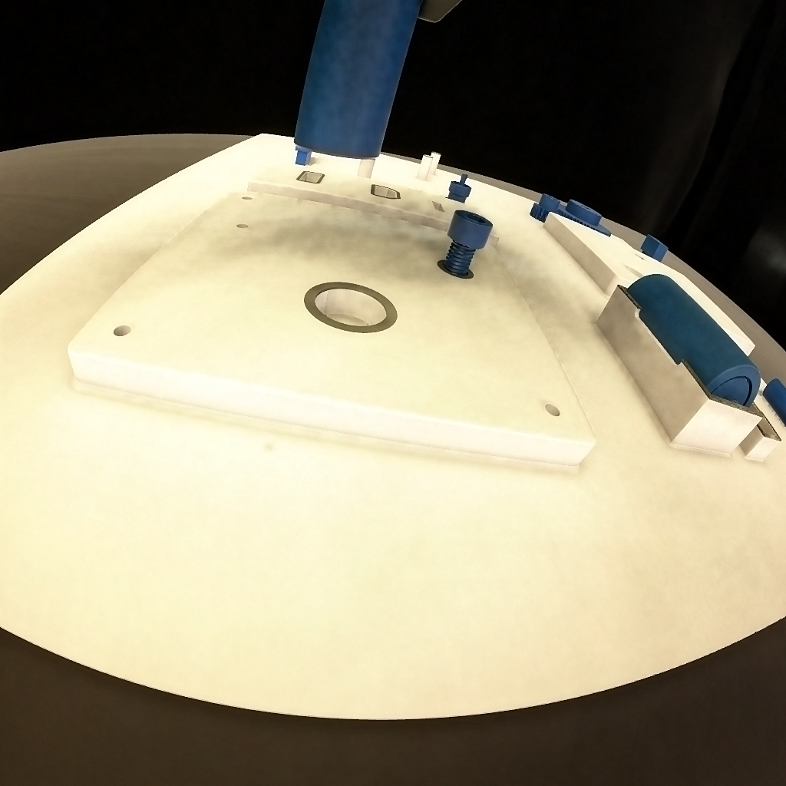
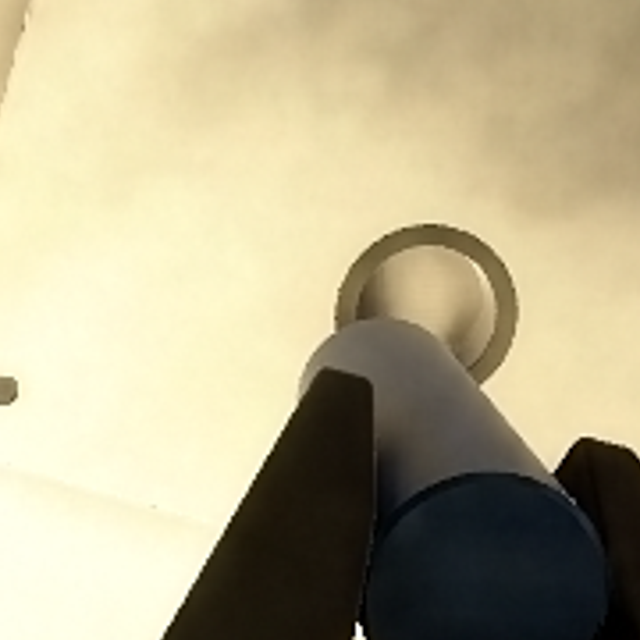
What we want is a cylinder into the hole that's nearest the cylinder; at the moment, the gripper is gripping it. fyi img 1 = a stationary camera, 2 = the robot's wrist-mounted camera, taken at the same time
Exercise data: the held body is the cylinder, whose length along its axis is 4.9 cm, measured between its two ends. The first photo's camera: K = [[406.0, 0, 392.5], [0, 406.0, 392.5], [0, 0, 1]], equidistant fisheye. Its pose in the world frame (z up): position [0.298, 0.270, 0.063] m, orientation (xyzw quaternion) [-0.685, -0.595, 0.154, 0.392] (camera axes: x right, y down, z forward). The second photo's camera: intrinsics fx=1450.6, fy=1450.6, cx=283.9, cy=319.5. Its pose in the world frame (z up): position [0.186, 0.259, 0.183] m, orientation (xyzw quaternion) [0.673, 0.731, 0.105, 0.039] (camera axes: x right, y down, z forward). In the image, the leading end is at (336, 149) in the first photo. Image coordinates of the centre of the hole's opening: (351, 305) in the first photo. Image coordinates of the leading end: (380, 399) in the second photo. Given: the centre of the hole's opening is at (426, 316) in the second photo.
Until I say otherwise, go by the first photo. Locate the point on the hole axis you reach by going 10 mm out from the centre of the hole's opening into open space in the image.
(360, 267)
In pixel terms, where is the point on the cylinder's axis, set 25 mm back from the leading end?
(366, 24)
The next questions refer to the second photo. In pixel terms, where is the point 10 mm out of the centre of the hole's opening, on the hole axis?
(442, 334)
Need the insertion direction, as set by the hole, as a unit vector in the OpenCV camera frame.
[-0.08, -0.21, 0.97]
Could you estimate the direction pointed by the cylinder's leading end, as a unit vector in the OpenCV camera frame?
[-0.07, -0.20, 0.98]
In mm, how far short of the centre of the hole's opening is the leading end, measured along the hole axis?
35.1 mm
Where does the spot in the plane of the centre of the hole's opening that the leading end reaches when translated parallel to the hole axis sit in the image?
(336, 322)
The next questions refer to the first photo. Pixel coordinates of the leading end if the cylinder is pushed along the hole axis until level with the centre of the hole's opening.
(305, 305)
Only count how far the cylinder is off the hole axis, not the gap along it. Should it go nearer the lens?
No
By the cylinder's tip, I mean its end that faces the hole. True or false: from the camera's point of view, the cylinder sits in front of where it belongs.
True
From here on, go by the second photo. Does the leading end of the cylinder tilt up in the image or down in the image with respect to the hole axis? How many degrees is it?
Down, 0.5°
